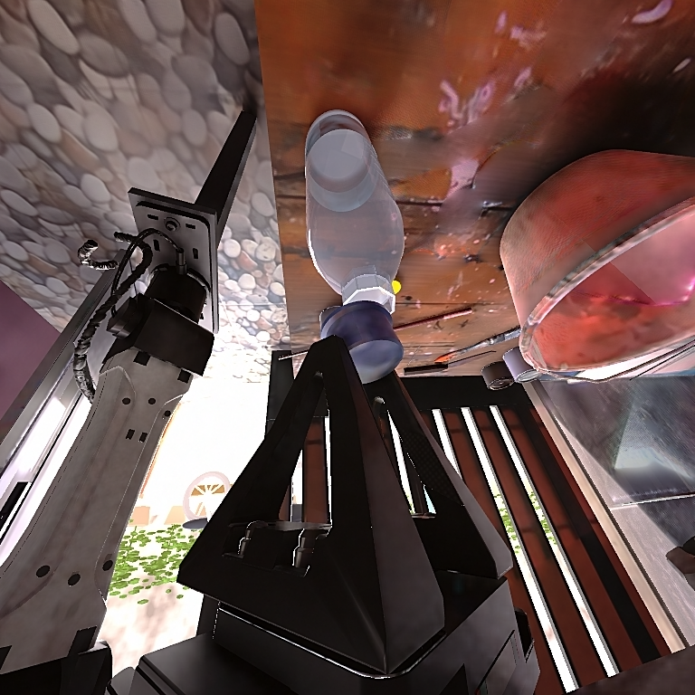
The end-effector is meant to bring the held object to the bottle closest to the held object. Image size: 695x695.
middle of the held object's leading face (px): [356, 329]
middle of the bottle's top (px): [369, 307]
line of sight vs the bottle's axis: 46°
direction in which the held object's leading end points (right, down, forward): [-0.25, -0.74, 0.62]
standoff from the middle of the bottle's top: 0.0169 m
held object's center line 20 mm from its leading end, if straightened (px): [361, 366]
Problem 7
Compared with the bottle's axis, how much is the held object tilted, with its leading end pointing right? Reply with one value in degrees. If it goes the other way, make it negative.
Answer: -9
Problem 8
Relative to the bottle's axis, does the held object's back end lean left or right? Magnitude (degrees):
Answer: right, 9°
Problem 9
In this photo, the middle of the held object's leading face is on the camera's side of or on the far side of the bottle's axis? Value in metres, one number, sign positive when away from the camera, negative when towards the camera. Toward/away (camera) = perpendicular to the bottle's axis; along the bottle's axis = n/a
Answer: -0.0052
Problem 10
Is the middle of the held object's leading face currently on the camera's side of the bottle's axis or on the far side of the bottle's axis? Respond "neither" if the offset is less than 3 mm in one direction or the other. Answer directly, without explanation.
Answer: camera's side
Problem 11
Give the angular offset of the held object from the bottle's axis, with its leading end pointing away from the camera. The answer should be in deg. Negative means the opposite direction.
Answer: 2
